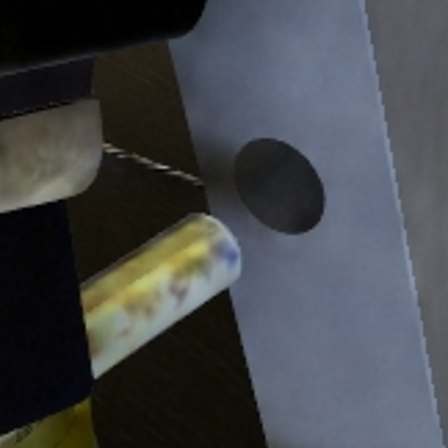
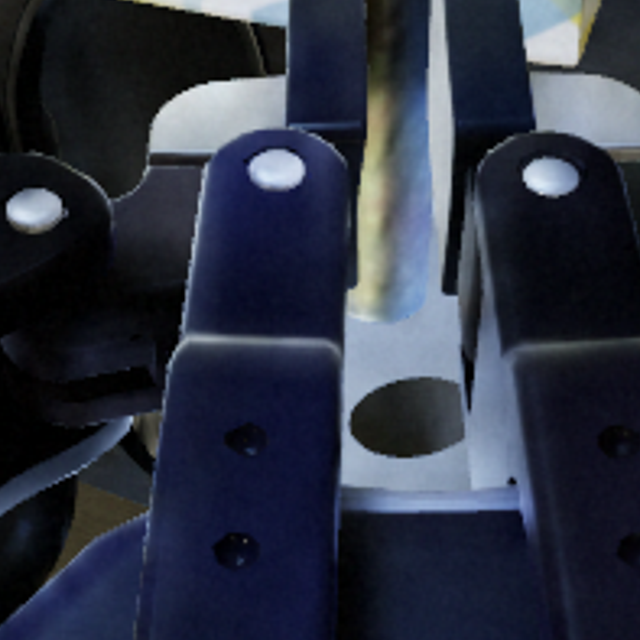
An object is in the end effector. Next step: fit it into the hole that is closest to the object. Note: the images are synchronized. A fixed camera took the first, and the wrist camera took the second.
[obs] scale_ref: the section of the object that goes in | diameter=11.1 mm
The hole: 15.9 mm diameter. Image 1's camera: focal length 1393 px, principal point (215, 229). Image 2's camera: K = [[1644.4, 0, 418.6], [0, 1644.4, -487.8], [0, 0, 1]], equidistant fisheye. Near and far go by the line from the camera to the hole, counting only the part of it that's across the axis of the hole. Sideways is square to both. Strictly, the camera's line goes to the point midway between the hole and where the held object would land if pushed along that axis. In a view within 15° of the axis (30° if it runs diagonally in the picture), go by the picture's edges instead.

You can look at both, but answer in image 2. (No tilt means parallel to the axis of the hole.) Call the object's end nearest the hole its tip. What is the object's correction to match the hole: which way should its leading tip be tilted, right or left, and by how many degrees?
Right, 9.7 degrees

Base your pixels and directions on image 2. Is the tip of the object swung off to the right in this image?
No.

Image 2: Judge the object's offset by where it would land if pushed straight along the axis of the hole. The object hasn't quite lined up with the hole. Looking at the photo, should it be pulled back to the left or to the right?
It should be pulled back to the right.
